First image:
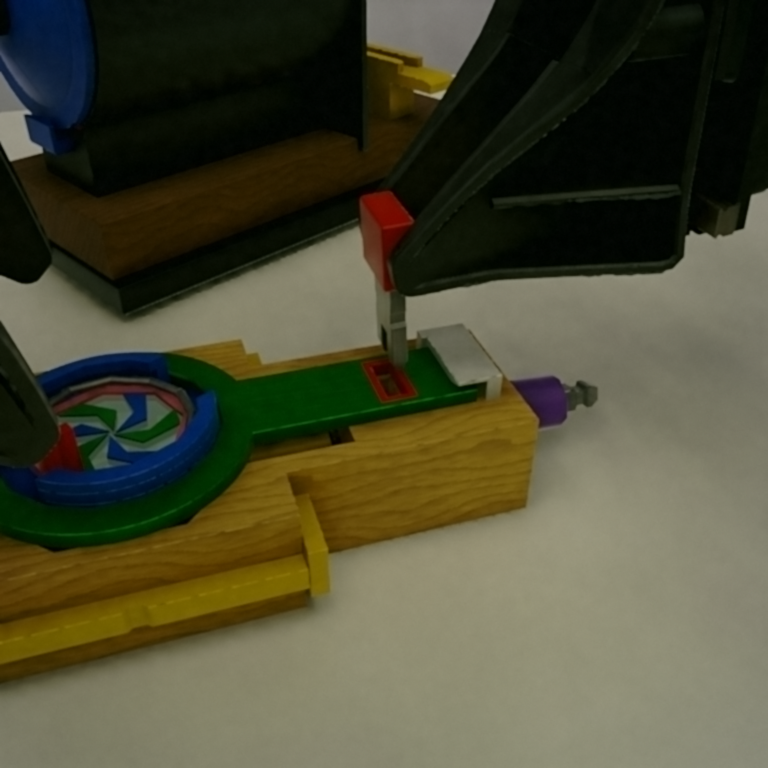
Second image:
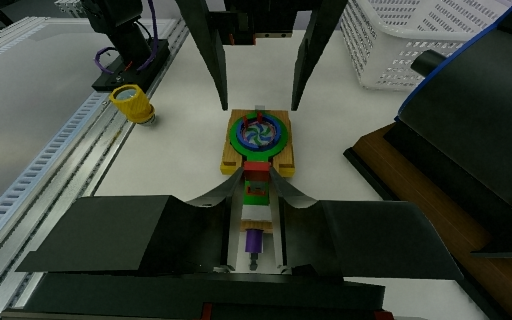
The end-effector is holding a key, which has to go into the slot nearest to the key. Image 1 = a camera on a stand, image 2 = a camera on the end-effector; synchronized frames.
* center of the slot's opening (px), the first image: [388, 378]
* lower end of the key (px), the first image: [392, 358]
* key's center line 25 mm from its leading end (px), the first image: [390, 291]
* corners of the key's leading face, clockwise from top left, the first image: [380, 347], [390, 345], [405, 370], [394, 372]
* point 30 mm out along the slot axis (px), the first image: [389, 297]
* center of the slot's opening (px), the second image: [256, 190]
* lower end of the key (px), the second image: [257, 190]
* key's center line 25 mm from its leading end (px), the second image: [257, 180]
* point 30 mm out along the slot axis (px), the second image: [255, 179]
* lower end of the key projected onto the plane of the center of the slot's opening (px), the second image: [257, 192]
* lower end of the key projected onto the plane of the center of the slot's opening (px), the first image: [392, 374]

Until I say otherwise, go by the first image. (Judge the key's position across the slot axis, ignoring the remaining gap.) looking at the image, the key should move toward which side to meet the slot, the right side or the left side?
the left side

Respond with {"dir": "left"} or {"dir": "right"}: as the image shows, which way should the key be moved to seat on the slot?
{"dir": "left"}

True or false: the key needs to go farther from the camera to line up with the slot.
False

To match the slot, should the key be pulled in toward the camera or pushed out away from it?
Pulled in

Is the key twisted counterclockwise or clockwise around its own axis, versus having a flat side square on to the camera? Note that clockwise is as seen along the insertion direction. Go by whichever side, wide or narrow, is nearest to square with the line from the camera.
counterclockwise

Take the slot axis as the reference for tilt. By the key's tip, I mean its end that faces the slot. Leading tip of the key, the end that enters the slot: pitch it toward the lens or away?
Toward the lens

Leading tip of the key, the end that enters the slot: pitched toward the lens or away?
Away

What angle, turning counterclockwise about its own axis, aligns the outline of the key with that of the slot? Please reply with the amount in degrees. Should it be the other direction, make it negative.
0

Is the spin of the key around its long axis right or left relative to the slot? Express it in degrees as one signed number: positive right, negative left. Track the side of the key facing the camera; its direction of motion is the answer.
0

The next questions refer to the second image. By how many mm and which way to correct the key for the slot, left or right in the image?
2.1 mm left

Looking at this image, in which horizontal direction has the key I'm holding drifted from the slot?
To the right.

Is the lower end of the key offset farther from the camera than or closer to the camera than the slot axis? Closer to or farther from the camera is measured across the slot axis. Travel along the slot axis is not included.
closer

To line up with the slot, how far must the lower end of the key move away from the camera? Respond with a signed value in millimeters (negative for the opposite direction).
2.1
